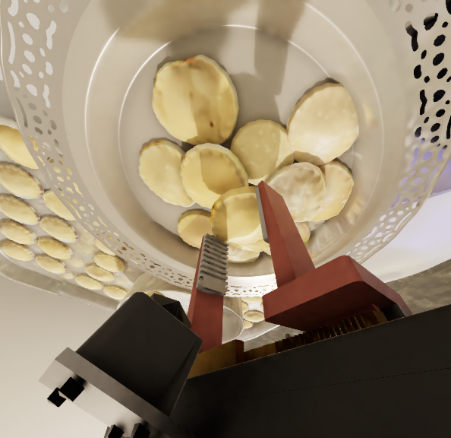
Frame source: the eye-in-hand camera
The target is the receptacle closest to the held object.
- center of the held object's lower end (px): [243, 219]
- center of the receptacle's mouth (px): [226, 188]
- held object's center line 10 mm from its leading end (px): [244, 229]
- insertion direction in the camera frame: [0.04, -0.60, 0.80]
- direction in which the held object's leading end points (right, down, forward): [-0.07, -0.69, 0.72]
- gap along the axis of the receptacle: 22 mm
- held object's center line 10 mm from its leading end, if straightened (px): [243, 228]
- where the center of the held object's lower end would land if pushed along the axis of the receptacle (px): [245, 202]

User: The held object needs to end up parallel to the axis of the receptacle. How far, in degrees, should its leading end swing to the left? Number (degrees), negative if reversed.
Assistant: -8

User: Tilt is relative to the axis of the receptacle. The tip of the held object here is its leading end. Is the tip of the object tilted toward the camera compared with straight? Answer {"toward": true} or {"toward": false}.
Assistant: {"toward": true}

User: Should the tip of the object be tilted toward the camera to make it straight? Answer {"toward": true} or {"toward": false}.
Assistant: {"toward": false}

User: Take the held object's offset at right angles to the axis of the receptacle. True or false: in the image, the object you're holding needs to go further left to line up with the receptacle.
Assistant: True

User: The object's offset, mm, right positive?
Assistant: 17 mm

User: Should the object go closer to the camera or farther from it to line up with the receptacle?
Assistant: Closer

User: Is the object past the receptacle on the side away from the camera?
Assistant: Yes
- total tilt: 9 degrees
